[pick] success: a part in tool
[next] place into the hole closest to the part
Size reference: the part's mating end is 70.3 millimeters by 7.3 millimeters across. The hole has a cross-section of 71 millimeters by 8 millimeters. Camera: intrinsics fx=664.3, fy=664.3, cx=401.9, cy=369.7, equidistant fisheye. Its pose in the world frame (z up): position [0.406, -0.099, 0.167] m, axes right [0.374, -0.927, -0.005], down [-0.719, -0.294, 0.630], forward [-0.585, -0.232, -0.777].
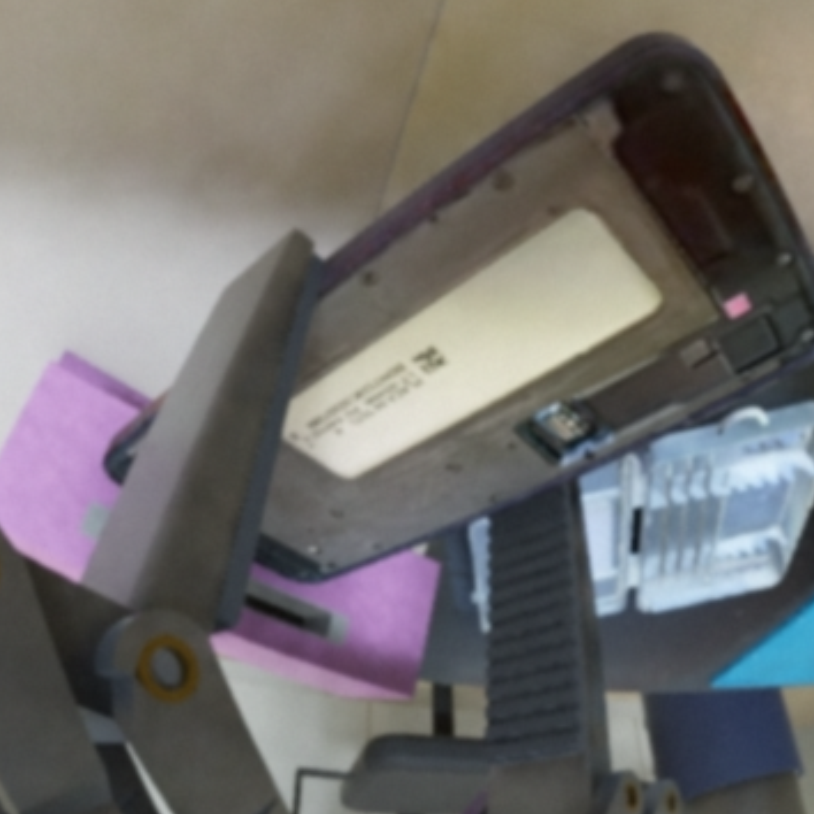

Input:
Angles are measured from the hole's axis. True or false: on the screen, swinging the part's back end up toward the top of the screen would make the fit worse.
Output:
True

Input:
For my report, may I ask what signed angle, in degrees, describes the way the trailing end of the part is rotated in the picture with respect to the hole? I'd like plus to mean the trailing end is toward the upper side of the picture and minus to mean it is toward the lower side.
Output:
+3.3°

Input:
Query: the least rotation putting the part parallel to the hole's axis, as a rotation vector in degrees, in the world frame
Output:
[-6, -11, 8]

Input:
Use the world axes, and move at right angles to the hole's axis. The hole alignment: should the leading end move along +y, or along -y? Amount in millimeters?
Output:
10.3 mm -y

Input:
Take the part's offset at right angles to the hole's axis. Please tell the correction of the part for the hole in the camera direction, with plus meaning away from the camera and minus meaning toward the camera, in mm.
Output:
+1.8 mm

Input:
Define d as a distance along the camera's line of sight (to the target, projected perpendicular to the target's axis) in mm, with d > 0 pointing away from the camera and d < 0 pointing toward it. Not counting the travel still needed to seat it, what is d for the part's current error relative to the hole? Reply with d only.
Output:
-1.8

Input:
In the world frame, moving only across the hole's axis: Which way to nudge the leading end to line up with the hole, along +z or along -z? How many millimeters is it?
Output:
9.6 mm +z

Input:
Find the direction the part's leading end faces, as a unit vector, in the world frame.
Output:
[-0.89, 0.43, -0.11]

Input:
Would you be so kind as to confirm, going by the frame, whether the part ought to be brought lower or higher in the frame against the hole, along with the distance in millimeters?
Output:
Lower, 15.4 mm

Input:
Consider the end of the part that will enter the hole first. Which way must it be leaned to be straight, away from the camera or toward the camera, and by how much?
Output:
Away from the camera, 14.3°

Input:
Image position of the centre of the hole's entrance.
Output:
(223, 581)

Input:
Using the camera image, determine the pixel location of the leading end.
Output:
(207, 525)

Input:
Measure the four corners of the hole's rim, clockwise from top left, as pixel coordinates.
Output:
(111, 512), (333, 613), (326, 638), (100, 539)

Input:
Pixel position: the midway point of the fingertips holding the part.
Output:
(424, 361)

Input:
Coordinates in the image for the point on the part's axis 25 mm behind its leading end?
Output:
(264, 495)

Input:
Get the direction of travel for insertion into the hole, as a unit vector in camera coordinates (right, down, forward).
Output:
[-0.60, 0.37, 0.71]

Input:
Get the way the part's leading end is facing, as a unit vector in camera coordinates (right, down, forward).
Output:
[-0.74, 0.45, 0.51]

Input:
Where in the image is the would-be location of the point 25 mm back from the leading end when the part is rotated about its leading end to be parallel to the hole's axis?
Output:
(246, 507)

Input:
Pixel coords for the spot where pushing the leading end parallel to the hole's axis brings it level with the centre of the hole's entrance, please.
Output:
(197, 530)

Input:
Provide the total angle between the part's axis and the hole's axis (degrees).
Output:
14.7
